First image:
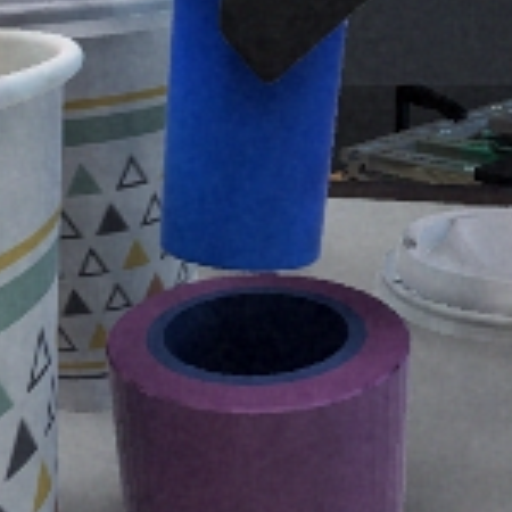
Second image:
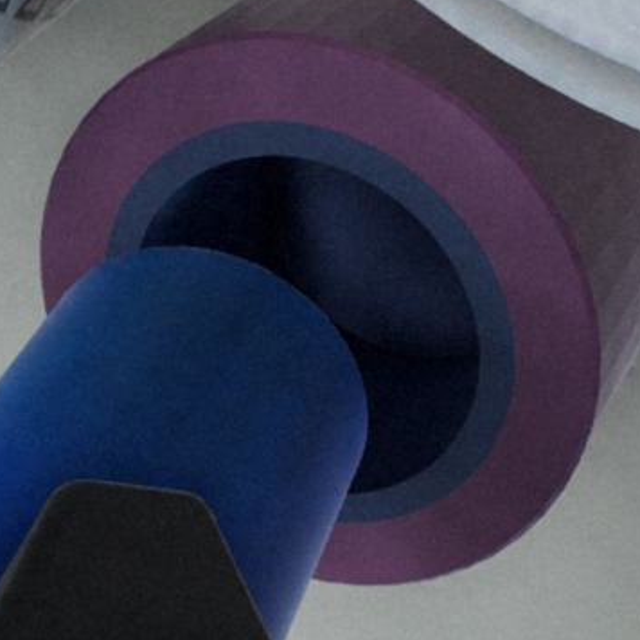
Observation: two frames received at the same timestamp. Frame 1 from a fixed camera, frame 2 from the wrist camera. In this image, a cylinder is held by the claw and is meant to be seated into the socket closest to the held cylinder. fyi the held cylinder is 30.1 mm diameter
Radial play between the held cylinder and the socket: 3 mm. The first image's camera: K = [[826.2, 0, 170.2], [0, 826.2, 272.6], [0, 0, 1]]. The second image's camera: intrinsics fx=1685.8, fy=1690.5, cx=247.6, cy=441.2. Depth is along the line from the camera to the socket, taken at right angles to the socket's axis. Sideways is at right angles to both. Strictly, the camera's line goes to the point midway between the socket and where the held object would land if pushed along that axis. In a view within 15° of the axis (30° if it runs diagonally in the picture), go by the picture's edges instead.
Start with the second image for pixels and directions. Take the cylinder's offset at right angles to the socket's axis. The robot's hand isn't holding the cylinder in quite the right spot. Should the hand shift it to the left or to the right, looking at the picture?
It should shift it to the right.
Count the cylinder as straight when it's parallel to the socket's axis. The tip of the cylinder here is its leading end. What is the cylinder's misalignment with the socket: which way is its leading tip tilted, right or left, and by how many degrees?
Left, 9 degrees
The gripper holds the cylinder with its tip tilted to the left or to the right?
The tip is tilted to the left.
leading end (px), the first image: (239, 249)
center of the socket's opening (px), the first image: (254, 330)
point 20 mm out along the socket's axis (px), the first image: (251, 233)
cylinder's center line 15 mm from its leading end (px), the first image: (246, 169)
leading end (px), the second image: (203, 395)
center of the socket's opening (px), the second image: (299, 332)
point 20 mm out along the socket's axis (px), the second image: (209, 430)
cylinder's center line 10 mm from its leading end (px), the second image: (167, 458)
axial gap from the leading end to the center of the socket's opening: 17.2 mm
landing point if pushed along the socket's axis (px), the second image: (281, 313)
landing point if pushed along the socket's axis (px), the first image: (242, 332)
